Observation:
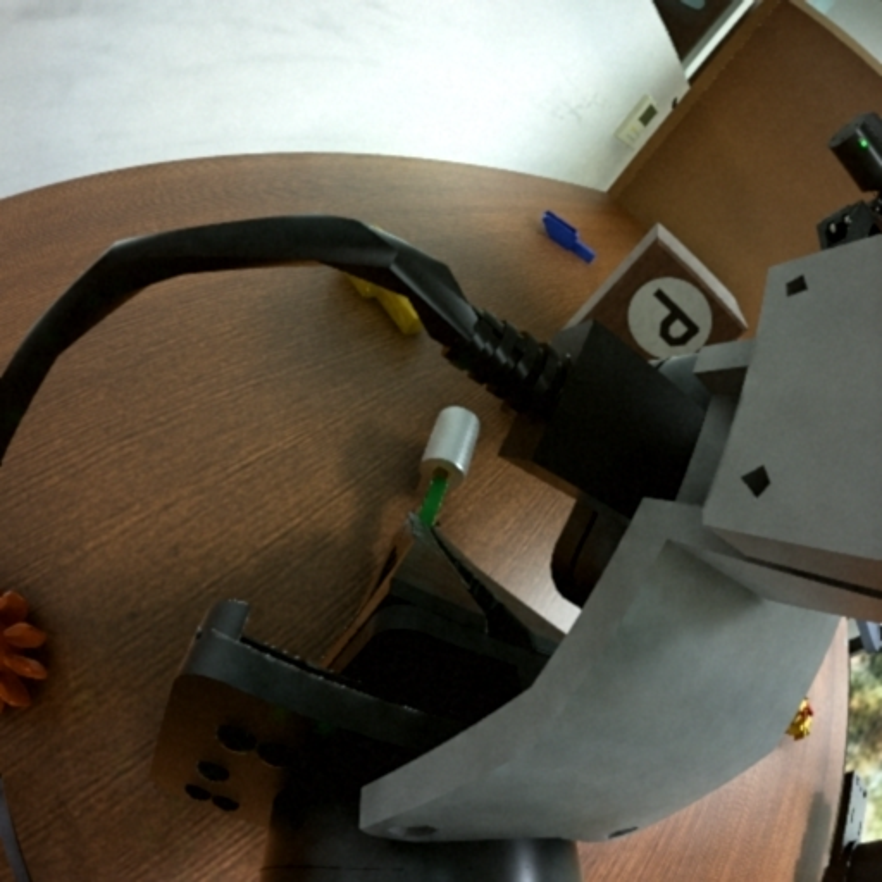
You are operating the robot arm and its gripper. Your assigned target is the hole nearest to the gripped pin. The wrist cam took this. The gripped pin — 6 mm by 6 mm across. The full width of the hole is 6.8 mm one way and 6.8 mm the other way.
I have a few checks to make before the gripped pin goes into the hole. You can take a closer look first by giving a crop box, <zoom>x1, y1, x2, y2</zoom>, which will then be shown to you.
<zoom>360, 400, 540, 580</zoom>
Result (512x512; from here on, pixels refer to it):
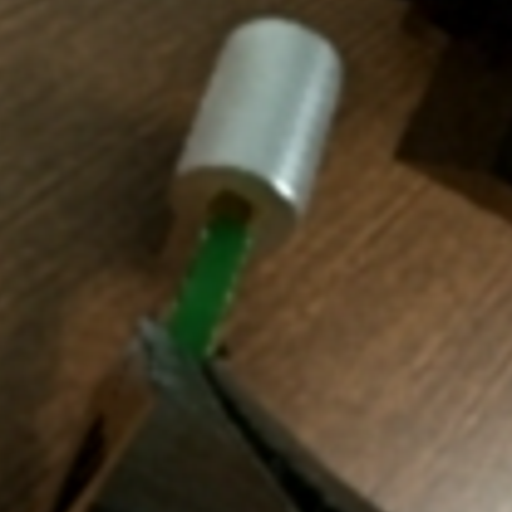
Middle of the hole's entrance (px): (233, 210)
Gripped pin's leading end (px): (230, 225)
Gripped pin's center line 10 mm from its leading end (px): (207, 284)
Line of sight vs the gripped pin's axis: 57 deg
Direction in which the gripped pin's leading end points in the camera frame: [0.29, -0.74, 0.61]
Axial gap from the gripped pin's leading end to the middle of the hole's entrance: 0 mm
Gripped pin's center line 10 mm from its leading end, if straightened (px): (211, 282)
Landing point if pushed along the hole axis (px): (230, 224)

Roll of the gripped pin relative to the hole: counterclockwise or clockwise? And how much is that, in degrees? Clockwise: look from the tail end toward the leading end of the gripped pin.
Unclear from this view: somewhere between 10 deg clockwise and 32 deg counterclockwise. I'd look again from closer, or from another side.

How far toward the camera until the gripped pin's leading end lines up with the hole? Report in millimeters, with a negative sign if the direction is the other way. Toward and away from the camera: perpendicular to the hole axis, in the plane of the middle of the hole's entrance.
3

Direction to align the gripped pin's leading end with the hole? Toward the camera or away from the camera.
Toward

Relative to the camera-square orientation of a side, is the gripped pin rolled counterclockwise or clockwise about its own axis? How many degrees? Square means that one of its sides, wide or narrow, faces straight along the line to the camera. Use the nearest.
Can't tell exactly from this view: somewhere between 39 deg clockwise and 3 deg counterclockwise. I'd look again from closer, or from another side.

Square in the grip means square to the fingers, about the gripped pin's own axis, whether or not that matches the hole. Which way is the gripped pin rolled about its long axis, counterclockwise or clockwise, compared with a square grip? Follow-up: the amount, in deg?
Hard to tell from this view: probably between 2 deg counterclockwise and 44 deg counterclockwise. I'd look again from closer, or from another side.

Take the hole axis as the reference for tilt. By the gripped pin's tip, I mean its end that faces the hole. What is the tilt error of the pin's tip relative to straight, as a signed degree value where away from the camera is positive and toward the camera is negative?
-5°

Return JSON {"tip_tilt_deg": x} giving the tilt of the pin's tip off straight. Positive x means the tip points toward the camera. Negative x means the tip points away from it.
{"tip_tilt_deg": 5}
